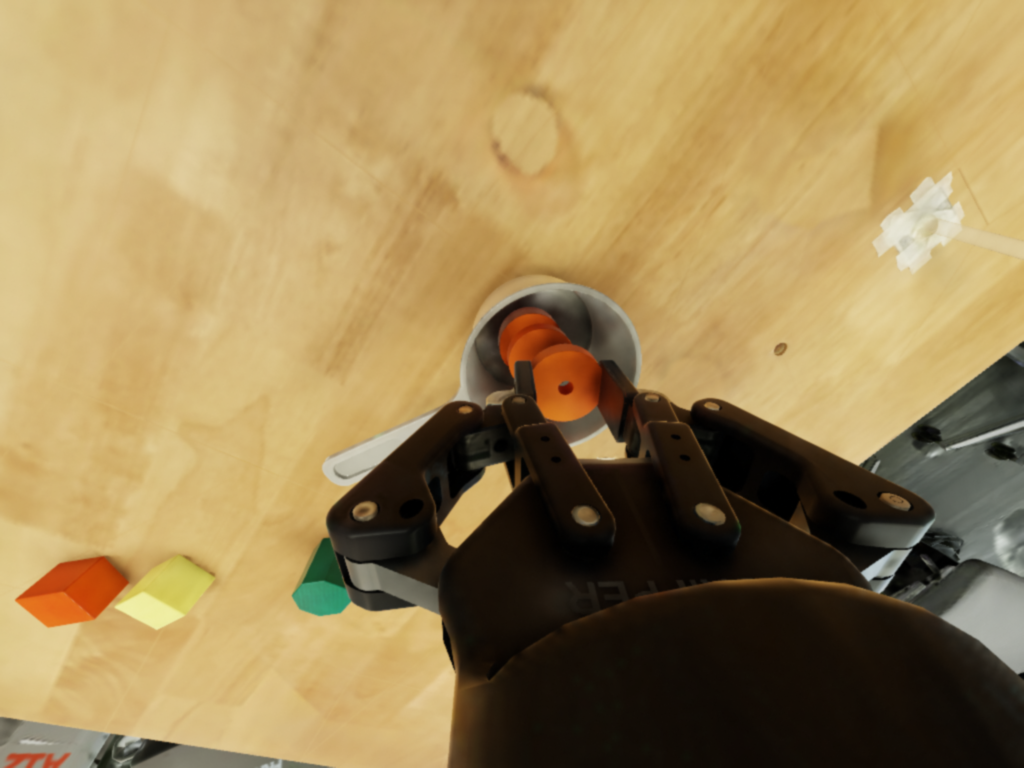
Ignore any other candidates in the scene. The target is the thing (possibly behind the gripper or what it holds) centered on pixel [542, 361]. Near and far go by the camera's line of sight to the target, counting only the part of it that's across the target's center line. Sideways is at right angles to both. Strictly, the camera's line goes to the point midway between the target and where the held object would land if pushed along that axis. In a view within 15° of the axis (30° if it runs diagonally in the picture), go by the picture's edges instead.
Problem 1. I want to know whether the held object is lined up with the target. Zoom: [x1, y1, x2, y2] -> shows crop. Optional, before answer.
[480, 290, 640, 450]
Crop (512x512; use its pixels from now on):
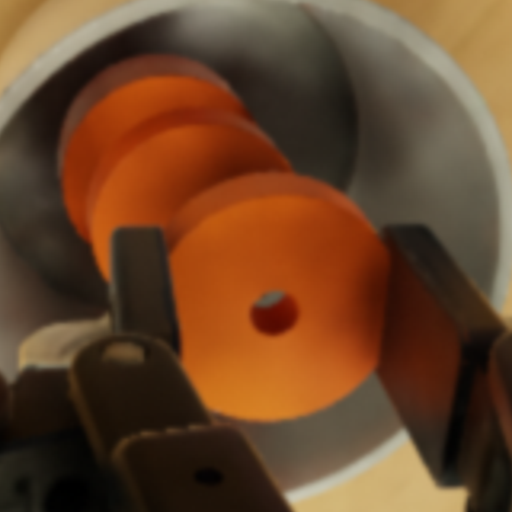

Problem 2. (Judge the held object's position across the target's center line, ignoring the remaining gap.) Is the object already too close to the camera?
No

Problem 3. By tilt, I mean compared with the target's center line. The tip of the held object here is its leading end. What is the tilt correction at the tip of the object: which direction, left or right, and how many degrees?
Left, 3°

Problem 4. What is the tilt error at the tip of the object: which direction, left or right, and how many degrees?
Right, 3°
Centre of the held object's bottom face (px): (263, 285)
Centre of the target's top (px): (199, 227)
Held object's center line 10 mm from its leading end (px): (274, 313)
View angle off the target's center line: 24°
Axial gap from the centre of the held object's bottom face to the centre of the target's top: 2.20 cm
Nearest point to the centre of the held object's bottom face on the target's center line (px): (224, 282)
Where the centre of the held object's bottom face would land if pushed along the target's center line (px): (234, 230)
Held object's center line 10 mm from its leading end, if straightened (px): (279, 314)
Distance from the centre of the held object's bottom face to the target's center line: 0.62 cm
